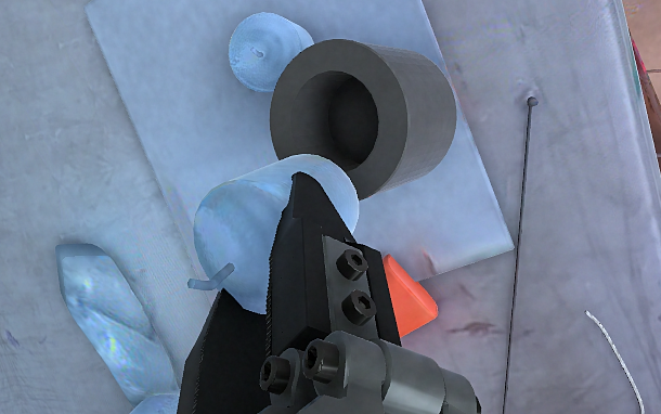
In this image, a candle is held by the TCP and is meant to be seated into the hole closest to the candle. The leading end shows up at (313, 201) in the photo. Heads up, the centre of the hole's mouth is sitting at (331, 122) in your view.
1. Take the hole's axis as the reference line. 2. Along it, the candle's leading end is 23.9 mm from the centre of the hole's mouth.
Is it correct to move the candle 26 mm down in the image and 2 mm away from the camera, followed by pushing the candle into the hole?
Not yet. That move goes the wrong way. Swing the candle's tail end 9 degrees up in the image and 7 degrees away from the camera, pivoting on its leading end. Move the candle 26 mm up in the image and 2 mm away from the camera. Then slide it straight in.
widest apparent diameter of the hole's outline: 104 px
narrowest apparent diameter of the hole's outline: 88 px
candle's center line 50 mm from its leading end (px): (228, 265)
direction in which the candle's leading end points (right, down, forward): [0.48, -0.25, 0.84]
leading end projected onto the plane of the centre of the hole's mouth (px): (349, 189)
